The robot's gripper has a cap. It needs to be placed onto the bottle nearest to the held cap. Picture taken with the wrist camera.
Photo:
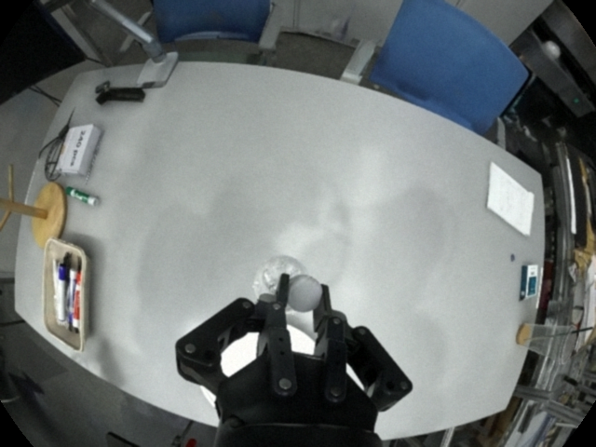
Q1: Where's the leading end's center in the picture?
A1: [301, 291]
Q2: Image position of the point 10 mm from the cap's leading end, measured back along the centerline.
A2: [303, 294]
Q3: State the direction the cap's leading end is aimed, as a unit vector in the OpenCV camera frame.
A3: [-0.13, 0.12, 0.98]
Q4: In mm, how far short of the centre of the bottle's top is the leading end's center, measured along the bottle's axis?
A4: Unclear from nearly end-on: probably 0 to 18 mm. A look from the side would help.
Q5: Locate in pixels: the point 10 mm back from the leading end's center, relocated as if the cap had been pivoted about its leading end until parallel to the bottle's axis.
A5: [302, 293]
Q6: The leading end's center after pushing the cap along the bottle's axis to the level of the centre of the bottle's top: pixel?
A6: [301, 290]
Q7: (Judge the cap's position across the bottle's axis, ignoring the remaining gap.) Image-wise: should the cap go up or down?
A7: Down
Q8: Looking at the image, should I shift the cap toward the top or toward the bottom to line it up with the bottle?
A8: Shift it toward the bottom of the image.
